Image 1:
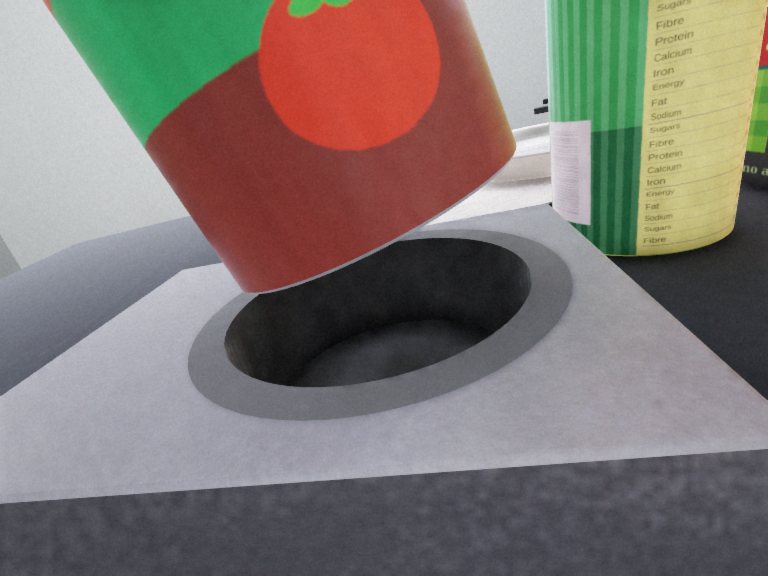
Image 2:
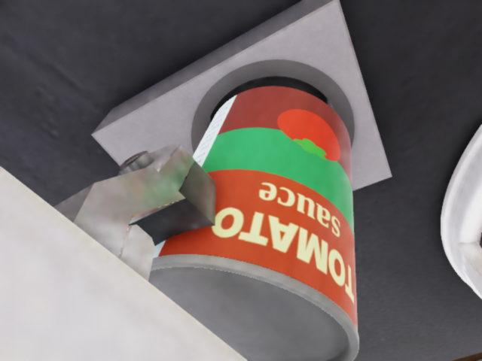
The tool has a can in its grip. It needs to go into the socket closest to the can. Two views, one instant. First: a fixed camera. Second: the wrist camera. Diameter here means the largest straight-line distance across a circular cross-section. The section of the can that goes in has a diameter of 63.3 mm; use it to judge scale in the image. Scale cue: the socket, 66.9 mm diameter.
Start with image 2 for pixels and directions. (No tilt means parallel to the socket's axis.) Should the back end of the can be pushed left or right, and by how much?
Right, 13.6°

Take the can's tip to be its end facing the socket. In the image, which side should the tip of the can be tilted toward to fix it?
Left

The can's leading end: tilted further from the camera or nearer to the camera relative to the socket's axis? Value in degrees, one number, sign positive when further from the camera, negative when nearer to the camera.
-4.6

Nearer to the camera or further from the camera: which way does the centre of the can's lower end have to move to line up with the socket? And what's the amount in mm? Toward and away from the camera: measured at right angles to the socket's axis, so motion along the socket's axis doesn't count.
4.9 mm further

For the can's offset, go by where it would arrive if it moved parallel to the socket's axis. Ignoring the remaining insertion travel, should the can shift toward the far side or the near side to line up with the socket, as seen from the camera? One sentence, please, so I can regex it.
It should shift toward the far side.

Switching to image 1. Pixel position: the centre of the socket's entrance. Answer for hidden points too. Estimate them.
(374, 290)

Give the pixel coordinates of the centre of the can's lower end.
(372, 212)

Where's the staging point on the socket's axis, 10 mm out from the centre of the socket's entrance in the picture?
(363, 249)

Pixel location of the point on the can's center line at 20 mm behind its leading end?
(326, 123)

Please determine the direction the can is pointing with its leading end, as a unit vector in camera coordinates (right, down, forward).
[0.45, 0.83, 0.34]

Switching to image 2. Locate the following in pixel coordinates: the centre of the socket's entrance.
(271, 142)

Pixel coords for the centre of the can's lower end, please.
(276, 151)

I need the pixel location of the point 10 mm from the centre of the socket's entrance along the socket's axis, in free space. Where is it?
(273, 153)

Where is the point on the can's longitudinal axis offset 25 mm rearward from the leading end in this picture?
(267, 189)

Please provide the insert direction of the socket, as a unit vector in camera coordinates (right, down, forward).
[0.01, -0.60, 0.80]

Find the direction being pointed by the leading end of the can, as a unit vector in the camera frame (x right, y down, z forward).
[0.23, -0.67, 0.70]

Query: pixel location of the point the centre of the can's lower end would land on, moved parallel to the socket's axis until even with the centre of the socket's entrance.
(273, 133)

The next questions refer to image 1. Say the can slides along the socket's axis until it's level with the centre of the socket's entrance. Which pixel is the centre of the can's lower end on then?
(388, 281)

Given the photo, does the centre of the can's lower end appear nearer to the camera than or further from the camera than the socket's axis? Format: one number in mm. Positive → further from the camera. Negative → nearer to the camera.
3.6

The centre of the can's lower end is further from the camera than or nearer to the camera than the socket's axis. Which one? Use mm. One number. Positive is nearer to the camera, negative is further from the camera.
-3.6
